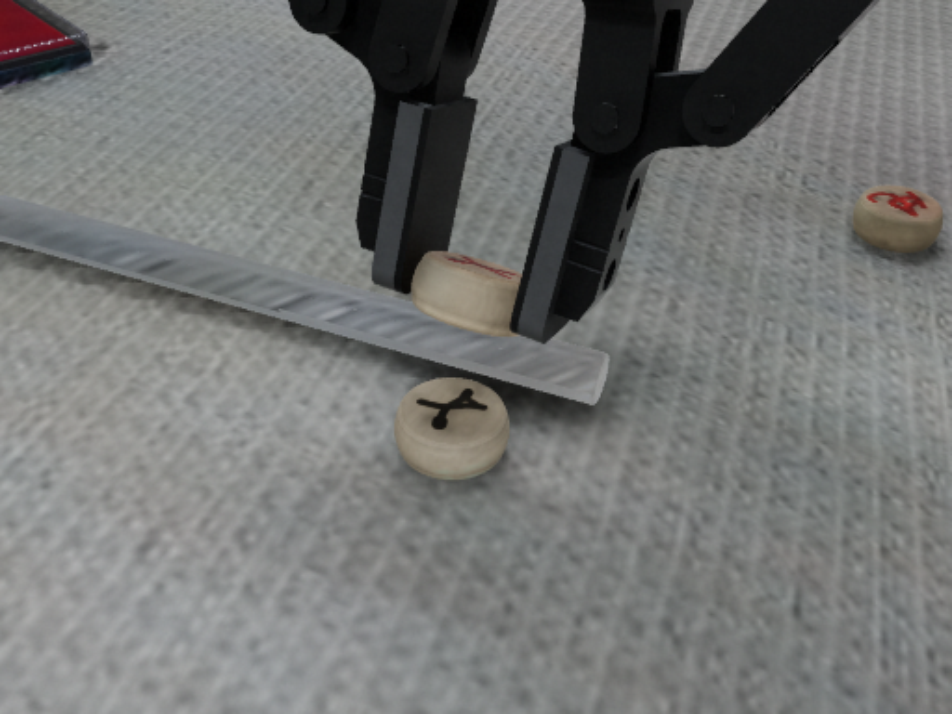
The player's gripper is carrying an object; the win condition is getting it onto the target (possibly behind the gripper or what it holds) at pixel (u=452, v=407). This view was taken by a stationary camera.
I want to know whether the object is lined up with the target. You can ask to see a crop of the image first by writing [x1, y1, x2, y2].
[380, 250, 640, 510]
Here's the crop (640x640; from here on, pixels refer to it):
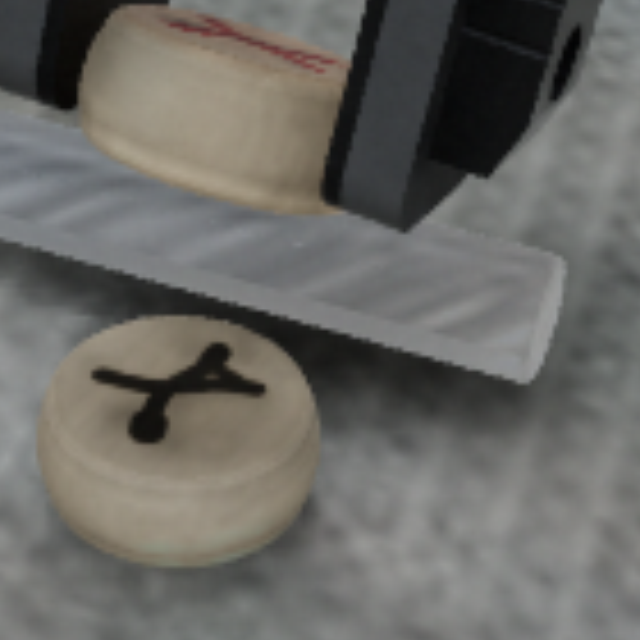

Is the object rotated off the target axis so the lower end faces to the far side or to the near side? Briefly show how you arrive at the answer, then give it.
If it were straight, the object would be seen about 55° from end-on
It's seen about 79° from end-on
Its rear end leans 79 - 55 = 24° to the far side, so its lower end points to the near side
=> near side

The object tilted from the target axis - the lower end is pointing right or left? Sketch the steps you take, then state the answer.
Lower end at (215, 173)
10 mm back along its center line: (248, 57)
If it were straight, that would be at (218, 70)
The difference has a component of 30.1 px right
At about 12.44 px/mm, that's 30.1 / 12.44 = 2.4 mm
Its rear end leans asin(2.4 / 10) = 14° that way, so its lower end points left
=> left

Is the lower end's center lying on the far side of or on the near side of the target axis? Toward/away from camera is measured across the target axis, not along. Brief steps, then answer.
Lower end at (215, 173), target at (179, 390)
Gap along the axis ≈ 24.3 mm
Pushed straight on, it lands at (207, 400)
Its miss has a component of 9.6 px to the near side
Scale that way ≈ 7.32 px/mm
Offset = 9.6 / 7.32 = 1.3 mm
=> near side

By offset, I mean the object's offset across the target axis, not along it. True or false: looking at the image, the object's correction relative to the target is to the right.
False
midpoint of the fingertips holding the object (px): (248, 51)
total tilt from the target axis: 27°
